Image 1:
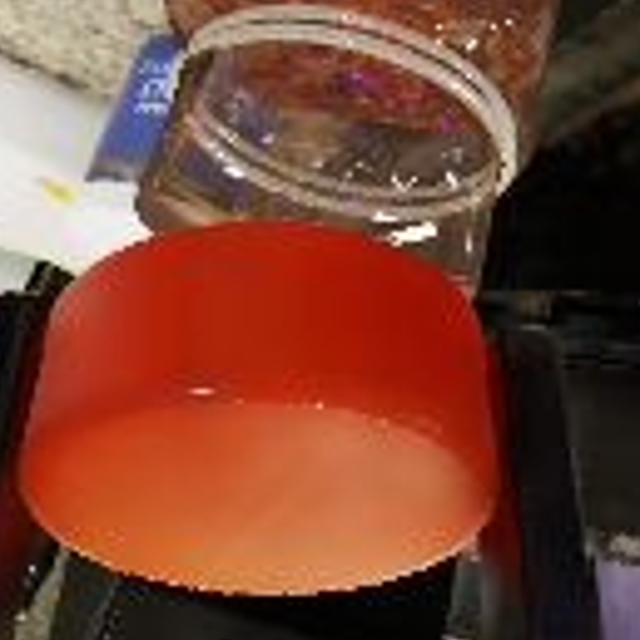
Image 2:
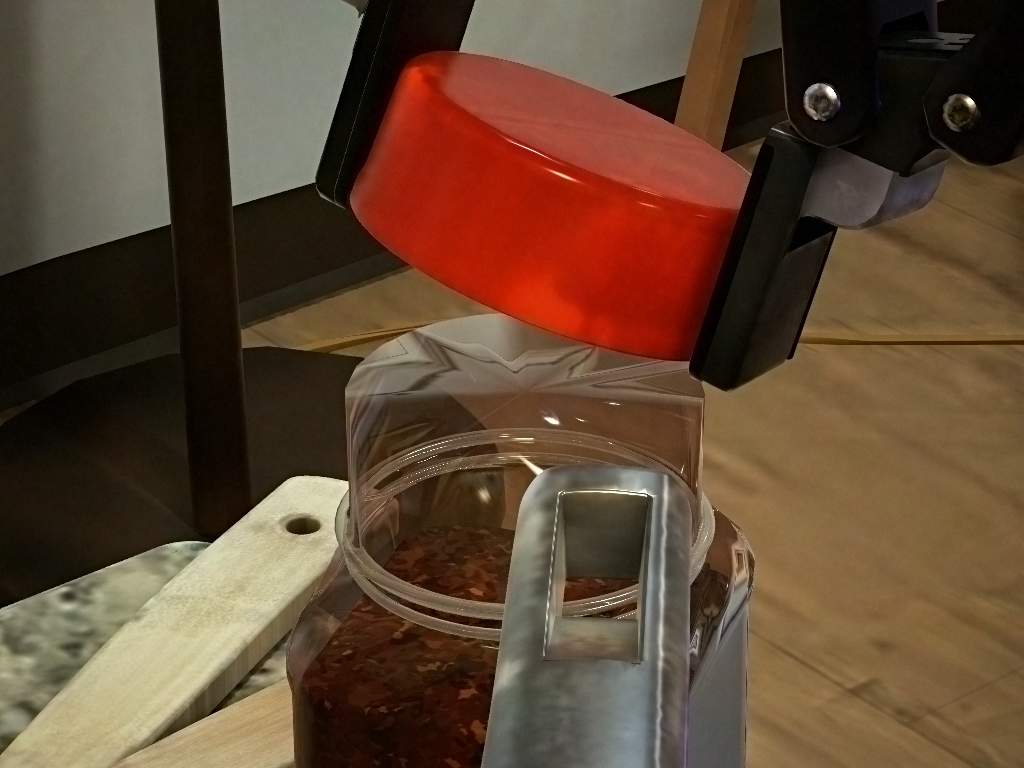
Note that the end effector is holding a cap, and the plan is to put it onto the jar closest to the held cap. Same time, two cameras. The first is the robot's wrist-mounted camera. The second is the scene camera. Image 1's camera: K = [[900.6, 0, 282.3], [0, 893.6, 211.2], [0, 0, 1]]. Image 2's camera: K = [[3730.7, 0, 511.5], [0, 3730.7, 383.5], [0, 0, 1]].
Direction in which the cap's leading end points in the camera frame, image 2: [-0.36, 0.89, 0.28]
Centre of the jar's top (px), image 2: [525, 389]

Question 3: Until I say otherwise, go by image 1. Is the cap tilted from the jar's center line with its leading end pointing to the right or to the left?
Left

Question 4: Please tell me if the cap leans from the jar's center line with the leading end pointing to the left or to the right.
Left
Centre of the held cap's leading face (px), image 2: [537, 273]
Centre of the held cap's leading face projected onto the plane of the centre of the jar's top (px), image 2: [537, 375]
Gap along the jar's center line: 16.2 mm
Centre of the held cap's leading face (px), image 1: [264, 355]
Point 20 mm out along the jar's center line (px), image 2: [524, 262]

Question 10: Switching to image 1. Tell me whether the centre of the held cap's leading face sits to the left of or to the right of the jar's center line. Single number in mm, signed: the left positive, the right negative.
1.0

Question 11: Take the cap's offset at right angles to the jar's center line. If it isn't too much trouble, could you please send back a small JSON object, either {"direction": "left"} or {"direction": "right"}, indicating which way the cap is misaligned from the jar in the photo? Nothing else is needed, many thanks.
{"direction": "left"}
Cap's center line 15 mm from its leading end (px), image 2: [576, 175]
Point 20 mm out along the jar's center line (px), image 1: [261, 391]
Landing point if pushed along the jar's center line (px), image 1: [297, 246]

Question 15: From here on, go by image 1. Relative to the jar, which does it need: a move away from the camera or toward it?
away

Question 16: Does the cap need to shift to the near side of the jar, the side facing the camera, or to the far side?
far

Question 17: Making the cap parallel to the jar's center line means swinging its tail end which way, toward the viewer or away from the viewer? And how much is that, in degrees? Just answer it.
21° away

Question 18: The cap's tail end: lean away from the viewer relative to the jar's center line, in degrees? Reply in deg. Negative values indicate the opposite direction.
-21
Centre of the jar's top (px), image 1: [300, 258]
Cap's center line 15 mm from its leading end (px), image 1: [260, 458]

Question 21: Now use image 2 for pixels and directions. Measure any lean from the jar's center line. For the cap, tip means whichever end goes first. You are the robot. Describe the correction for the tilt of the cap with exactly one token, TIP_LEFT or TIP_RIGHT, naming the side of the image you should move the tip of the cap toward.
TIP_RIGHT

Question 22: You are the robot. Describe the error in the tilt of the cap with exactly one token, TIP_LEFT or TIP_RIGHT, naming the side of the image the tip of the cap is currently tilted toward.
TIP_LEFT
